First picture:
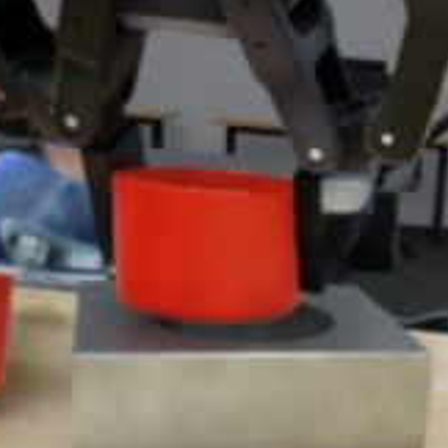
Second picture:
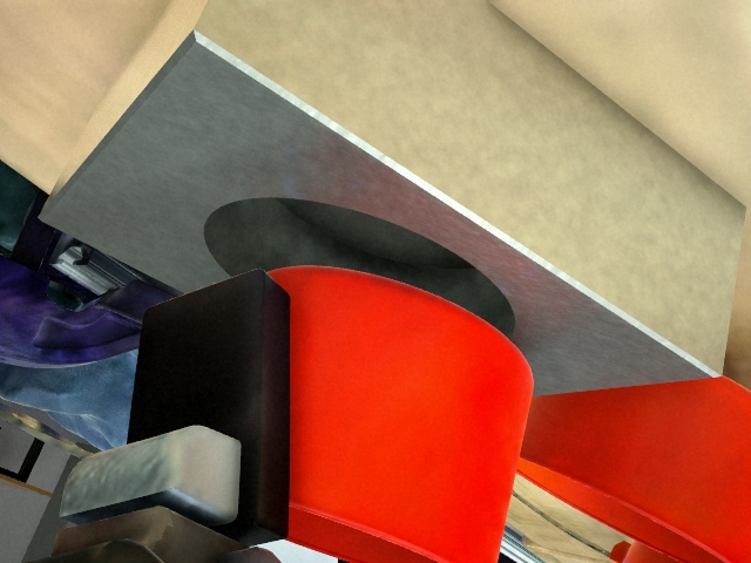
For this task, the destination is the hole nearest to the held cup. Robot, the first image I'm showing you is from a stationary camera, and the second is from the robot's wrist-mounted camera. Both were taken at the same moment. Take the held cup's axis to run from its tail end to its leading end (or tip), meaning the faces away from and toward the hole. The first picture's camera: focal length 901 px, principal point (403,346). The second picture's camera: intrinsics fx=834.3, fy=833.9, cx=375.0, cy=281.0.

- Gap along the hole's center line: 3.5 mm
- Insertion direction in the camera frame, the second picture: [0.29, -0.87, 0.39]
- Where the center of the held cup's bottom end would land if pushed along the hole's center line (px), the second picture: (395,315)
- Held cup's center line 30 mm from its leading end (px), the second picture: (332,505)
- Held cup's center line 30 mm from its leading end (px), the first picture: (213,197)
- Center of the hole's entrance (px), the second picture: (356,287)
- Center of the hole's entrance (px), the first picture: (243,316)
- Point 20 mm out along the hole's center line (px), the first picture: (246,248)
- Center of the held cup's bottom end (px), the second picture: (389,333)

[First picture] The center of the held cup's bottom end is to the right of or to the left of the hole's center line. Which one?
Left

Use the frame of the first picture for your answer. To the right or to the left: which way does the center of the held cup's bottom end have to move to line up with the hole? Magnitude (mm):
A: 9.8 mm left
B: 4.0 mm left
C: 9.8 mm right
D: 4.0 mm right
C
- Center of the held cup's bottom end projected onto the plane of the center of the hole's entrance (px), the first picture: (209,314)
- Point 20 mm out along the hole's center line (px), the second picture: (317,400)
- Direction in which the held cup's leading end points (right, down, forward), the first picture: [-0.10, 0.96, 0.27]
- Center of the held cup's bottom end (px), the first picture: (209,302)

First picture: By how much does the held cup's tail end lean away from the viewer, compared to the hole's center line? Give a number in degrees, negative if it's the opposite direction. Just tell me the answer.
0.4

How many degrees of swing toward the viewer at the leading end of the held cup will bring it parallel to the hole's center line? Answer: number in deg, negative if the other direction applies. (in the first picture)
-0.4

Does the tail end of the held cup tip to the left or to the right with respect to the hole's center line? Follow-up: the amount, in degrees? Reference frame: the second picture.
Left, 0.5 deg
